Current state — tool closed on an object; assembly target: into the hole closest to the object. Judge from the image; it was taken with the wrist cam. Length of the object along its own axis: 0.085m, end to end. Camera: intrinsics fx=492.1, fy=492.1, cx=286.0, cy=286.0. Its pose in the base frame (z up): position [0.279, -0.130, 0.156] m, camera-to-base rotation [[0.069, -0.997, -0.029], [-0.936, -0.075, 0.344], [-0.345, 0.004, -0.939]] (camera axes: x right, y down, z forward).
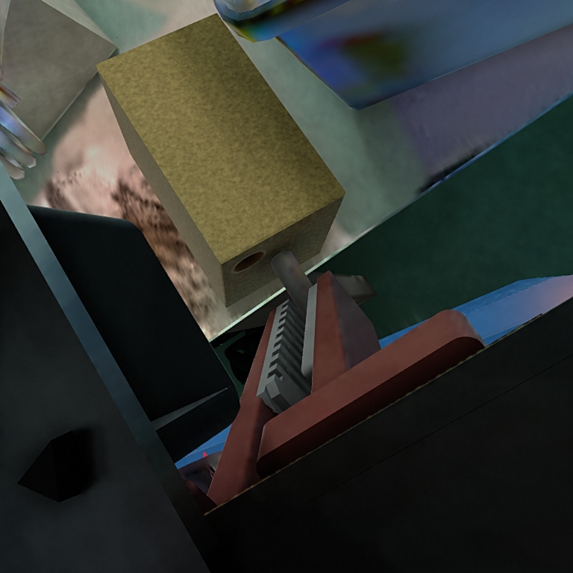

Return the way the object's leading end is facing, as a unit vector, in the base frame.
[0.77, 0.64, 0.01]
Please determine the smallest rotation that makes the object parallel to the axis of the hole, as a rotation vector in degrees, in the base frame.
[0, 0, -1]
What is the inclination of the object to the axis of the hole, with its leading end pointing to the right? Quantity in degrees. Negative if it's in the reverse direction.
-0.6
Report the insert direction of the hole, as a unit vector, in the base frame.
[0.77, 0.63, 0.00]
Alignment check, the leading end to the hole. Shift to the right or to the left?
left
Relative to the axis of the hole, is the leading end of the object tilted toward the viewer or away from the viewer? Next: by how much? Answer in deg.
toward, 0.2°
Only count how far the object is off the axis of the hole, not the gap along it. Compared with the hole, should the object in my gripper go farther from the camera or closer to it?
It should go closer to the camera.
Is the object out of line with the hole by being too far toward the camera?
No
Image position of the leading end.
[278, 254]
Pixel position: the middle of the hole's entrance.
[248, 261]
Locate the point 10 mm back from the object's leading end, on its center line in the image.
[298, 284]
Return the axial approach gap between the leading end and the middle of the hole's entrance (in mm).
1 mm
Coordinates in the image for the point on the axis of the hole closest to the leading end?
[250, 264]
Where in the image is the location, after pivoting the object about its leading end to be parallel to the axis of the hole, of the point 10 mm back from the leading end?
[298, 285]
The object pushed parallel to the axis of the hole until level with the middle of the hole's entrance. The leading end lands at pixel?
[276, 252]
